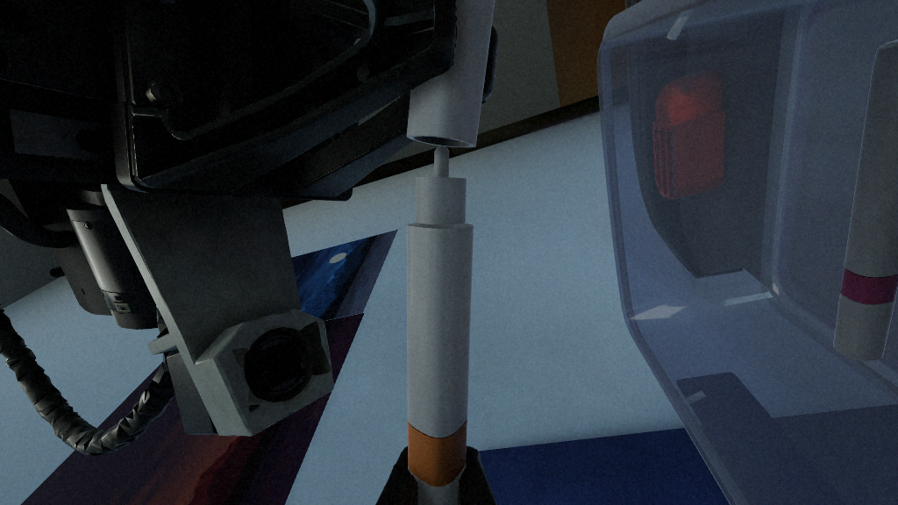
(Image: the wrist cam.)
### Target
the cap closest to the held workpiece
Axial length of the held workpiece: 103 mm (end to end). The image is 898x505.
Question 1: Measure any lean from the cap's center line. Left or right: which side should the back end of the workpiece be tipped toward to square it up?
Left
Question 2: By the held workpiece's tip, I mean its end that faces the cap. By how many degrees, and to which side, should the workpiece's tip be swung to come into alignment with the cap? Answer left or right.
6 degrees, right
